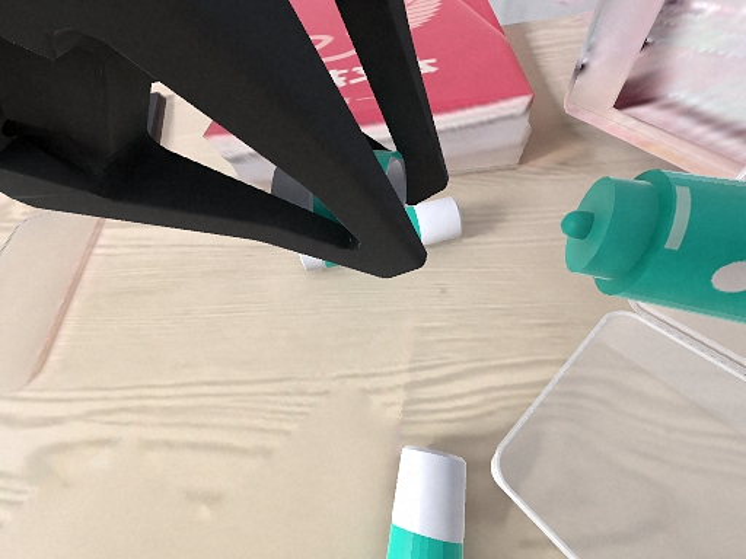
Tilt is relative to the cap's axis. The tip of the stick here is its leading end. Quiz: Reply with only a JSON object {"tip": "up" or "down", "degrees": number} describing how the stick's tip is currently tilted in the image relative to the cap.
{"tip": "up", "degrees": 4}
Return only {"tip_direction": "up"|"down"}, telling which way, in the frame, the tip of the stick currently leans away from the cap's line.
{"tip_direction": "up"}
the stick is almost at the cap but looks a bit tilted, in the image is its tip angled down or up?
its tip is angled up.
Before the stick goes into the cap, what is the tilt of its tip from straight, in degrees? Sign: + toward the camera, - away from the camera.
+3°
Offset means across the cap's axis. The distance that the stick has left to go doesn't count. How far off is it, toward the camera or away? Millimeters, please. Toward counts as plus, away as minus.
+2.3 mm
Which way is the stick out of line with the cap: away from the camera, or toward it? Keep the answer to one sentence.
It is out of line toward the camera.
